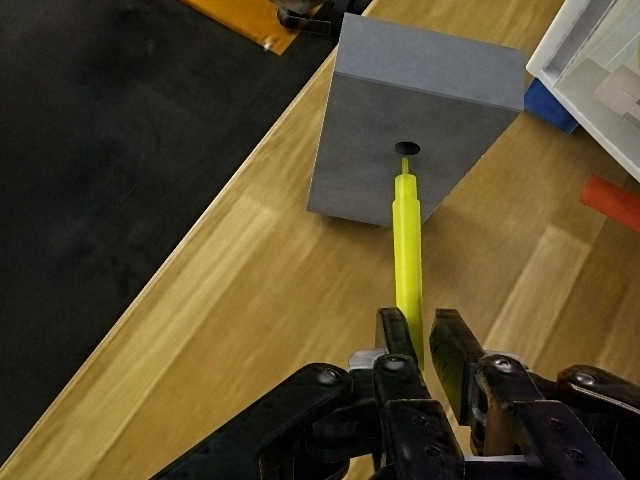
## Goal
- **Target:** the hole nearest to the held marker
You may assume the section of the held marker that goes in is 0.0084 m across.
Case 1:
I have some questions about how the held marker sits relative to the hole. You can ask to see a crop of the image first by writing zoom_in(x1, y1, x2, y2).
zoom_in(350, 100, 470, 220)
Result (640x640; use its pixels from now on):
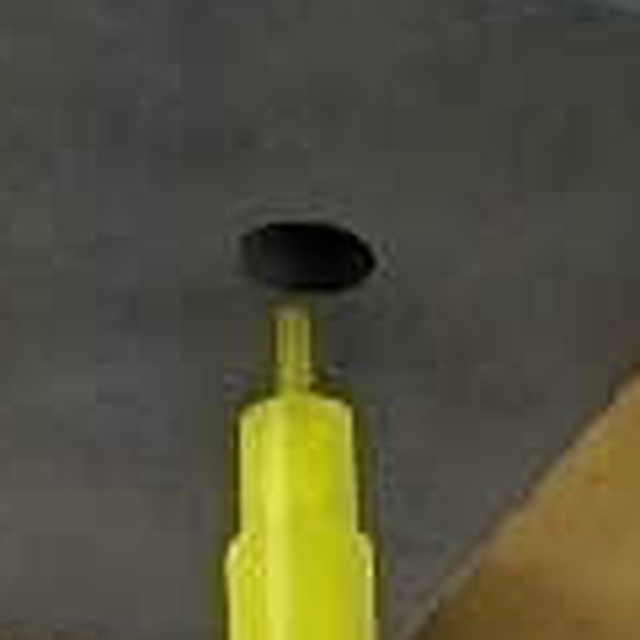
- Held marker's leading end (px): (292, 309)
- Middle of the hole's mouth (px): (304, 259)
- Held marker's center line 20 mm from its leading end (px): (300, 544)
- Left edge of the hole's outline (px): (234, 253)
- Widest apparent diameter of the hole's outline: 140 px
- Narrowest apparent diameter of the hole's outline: 73 px
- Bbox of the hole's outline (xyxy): [235, 221, 374, 295]
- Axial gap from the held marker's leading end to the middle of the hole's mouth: 2.0 mm
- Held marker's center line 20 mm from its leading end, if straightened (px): (264, 541)
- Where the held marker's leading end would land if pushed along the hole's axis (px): (295, 286)
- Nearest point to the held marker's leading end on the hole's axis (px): (301, 282)
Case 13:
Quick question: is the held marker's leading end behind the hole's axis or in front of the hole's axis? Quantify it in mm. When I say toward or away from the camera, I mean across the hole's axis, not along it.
Behind, 4.2 mm
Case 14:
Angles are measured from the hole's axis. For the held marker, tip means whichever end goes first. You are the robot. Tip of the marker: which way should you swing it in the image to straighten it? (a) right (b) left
a
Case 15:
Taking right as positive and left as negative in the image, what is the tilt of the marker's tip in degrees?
-8°
